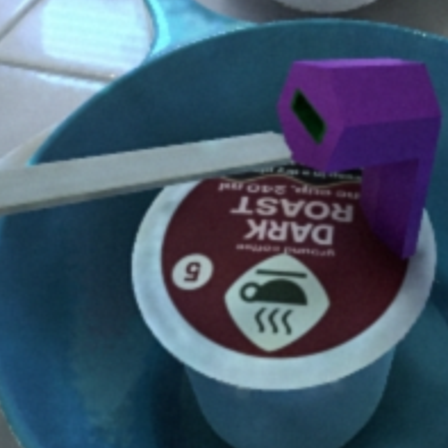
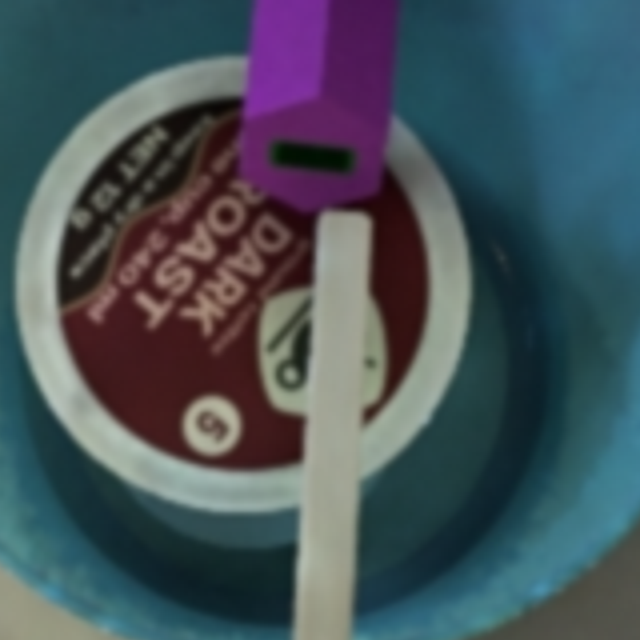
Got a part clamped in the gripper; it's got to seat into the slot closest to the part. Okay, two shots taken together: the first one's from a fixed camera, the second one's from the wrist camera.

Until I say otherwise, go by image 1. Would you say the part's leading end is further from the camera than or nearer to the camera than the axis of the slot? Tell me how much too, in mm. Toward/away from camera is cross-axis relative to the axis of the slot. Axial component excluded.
nearer, 2 mm
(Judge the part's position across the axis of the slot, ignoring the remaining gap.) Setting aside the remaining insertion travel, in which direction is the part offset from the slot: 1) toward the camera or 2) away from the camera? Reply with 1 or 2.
1
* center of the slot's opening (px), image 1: (308, 116)
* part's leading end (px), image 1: (283, 147)
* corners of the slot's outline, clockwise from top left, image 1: (299, 91), (324, 124), (317, 141), (292, 108)
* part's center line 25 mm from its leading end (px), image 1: (59, 181)
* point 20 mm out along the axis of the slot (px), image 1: (152, 131)
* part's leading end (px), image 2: (345, 216)
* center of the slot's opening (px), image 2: (312, 157)
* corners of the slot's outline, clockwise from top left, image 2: (277, 142), (349, 150), (346, 172), (275, 164)
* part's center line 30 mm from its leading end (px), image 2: (326, 502)
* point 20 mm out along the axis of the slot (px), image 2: (296, 339)
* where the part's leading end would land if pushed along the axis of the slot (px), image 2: (348, 172)
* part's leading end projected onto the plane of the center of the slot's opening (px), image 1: (317, 142)
